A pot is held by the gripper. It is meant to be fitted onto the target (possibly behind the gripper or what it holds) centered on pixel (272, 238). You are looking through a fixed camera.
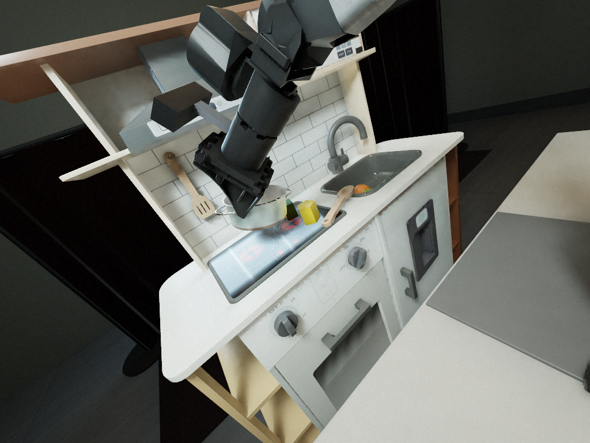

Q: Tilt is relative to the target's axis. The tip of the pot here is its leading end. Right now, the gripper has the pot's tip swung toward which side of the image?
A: Left

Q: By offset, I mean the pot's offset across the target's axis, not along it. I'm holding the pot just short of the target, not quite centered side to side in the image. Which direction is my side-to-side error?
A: Leftward.

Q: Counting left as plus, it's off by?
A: 4.6 mm

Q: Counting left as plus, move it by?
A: -4.6 mm
